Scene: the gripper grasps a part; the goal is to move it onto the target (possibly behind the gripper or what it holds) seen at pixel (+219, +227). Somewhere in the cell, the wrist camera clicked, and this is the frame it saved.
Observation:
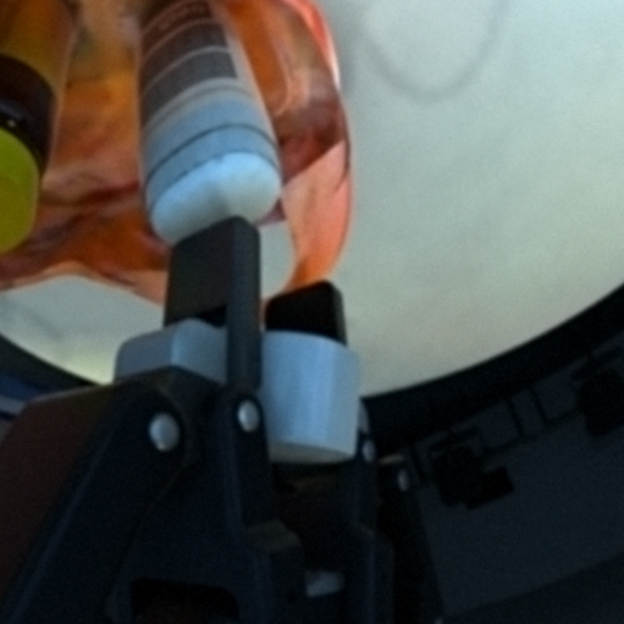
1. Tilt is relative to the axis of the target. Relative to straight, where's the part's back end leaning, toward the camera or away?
It's leaning away from the camera.

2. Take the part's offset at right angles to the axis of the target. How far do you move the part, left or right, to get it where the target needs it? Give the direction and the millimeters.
3.6 mm left

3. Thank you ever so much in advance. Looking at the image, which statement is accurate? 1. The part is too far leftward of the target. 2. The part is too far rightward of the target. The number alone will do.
2

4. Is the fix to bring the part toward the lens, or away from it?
Away from the lens, 1.3 mm.

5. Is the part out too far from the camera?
No

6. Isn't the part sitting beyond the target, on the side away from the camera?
No

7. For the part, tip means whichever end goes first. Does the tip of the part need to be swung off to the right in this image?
No.
